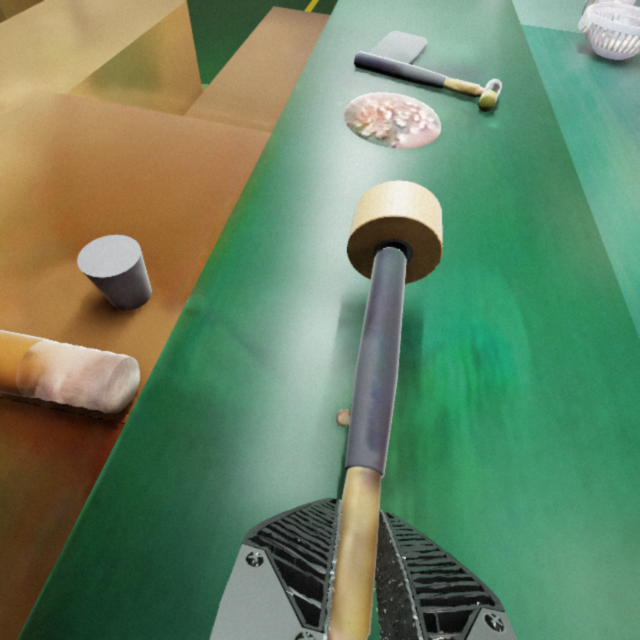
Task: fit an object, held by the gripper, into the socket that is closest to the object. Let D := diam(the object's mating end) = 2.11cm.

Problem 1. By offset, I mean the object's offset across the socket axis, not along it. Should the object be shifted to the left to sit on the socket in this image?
No

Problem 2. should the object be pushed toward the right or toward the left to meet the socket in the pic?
toward the right

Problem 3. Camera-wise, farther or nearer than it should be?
Nearer

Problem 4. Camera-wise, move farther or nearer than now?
Farther

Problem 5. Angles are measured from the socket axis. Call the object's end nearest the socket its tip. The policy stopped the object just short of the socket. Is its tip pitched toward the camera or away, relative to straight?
Its tip is pitched away from the camera.

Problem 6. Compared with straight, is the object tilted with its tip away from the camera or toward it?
It's tilted with its tip away from the camera.

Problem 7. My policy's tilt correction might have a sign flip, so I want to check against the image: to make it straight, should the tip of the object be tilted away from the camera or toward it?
The tip should be tilted toward the camera.
